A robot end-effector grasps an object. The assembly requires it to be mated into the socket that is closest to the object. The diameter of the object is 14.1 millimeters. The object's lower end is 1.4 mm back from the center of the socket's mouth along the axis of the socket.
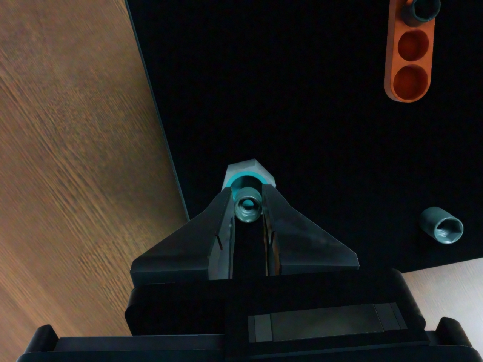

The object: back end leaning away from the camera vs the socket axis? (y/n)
No

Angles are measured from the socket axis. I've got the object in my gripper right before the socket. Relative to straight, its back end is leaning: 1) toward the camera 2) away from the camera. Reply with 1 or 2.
1

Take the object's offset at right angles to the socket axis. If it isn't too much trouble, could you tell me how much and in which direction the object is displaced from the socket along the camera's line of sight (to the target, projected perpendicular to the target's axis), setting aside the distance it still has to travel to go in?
3 mm away from the camera

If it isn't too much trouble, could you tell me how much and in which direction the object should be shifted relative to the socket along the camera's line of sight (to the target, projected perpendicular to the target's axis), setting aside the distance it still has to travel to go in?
3 mm toward the camera

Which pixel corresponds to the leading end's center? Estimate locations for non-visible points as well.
(248, 199)

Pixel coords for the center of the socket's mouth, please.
(247, 193)

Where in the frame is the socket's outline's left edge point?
(228, 192)

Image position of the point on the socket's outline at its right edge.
(265, 193)

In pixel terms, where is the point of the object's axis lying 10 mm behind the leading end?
(247, 204)

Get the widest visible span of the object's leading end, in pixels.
27

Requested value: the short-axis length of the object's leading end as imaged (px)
26

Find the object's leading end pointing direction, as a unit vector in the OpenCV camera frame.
[0.02, -0.19, 0.98]

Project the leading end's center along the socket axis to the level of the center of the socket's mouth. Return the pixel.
(248, 199)

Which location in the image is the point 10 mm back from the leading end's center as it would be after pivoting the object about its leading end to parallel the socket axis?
(247, 206)
